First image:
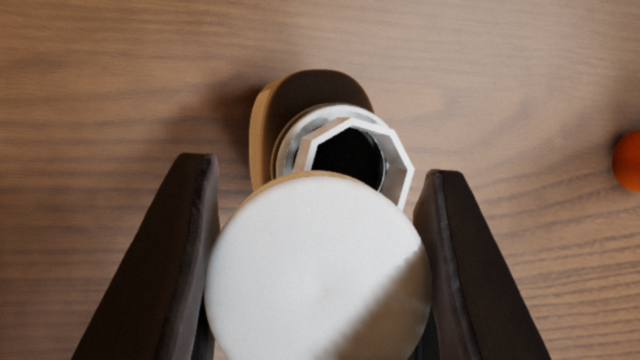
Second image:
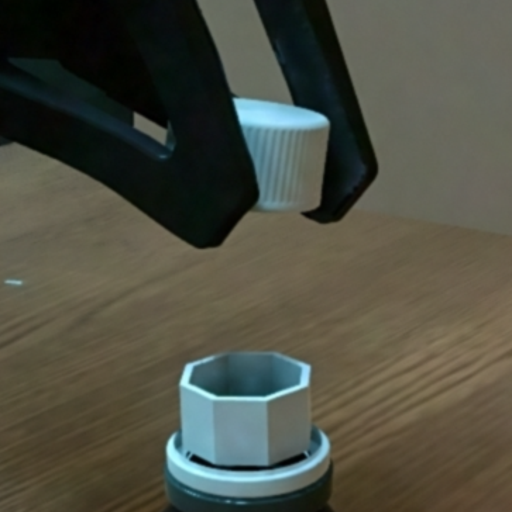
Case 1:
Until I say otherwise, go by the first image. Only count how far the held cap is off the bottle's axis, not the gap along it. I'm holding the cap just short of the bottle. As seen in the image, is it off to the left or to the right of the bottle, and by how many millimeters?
To the left, 14.5 mm

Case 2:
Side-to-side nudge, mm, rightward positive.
14.5 mm

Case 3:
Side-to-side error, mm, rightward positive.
-14.5 mm

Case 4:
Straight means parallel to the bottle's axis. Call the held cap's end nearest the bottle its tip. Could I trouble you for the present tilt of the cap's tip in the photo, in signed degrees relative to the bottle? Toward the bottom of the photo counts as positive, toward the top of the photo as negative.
+5°

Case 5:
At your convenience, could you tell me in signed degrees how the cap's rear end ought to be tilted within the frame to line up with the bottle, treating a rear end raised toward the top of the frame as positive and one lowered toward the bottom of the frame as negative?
-5°

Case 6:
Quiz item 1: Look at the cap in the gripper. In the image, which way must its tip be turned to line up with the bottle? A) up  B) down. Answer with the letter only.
A

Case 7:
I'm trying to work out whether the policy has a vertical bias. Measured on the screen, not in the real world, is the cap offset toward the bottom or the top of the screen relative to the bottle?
Bottom

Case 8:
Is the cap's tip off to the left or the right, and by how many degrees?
The right, 9°

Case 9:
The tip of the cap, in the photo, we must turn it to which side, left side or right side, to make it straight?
left

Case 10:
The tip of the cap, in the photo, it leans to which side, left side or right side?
right
